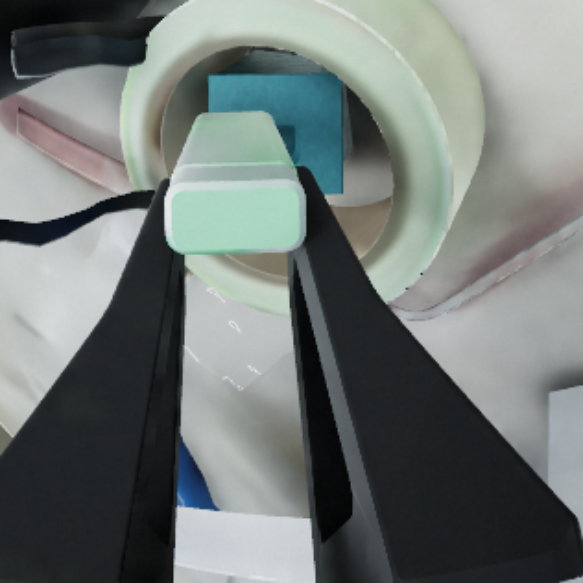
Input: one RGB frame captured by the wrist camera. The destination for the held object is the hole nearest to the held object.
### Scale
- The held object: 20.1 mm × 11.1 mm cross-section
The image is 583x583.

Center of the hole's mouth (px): [264, 146]
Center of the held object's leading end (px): [234, 133]
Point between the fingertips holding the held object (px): [234, 192]
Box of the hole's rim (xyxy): [227, 124, 300, 167]
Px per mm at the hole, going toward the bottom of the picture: 3.5
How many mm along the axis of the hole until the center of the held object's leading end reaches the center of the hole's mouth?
Can't tell exactly from nearly end-on: roughly 13 to 34 mm. A side view would settle it.
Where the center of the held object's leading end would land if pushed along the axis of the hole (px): [234, 127]
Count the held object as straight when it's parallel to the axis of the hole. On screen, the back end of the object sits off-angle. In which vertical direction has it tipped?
Down
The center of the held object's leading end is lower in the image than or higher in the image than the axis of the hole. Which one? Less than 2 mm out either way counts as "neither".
Higher
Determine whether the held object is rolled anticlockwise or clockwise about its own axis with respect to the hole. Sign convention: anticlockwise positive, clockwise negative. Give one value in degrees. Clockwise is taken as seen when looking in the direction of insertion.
+1
